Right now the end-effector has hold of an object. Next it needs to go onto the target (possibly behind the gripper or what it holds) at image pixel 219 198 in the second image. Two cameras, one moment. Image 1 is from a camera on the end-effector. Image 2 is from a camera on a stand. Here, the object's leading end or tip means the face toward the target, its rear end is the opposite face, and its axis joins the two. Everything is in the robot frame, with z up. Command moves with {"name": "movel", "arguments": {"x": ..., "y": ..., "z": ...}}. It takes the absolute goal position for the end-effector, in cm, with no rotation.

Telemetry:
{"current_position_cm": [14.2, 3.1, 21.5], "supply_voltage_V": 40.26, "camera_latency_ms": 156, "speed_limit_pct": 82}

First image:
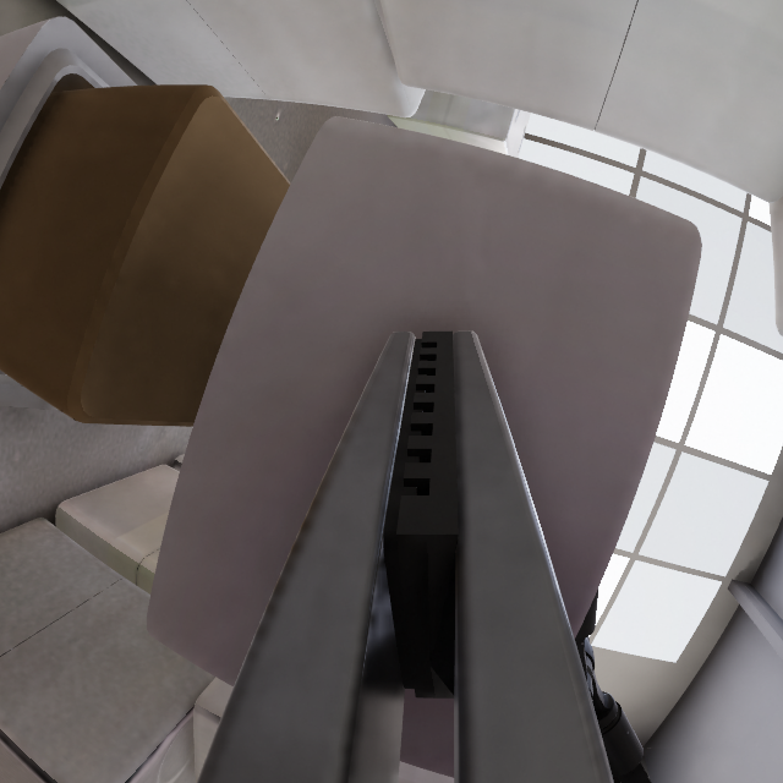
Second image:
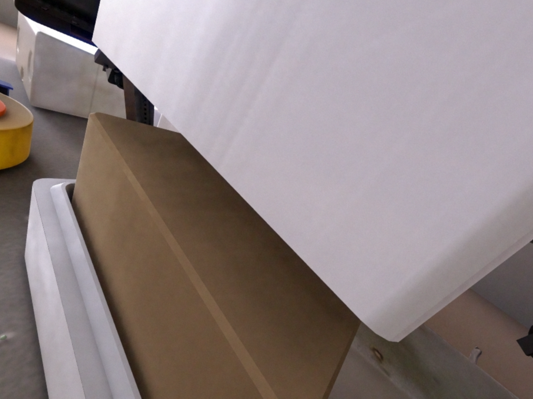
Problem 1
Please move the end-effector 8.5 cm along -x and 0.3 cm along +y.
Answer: {"name": "movel", "arguments": {"x": 5.7, "y": 3.4, "z": 21.5}}
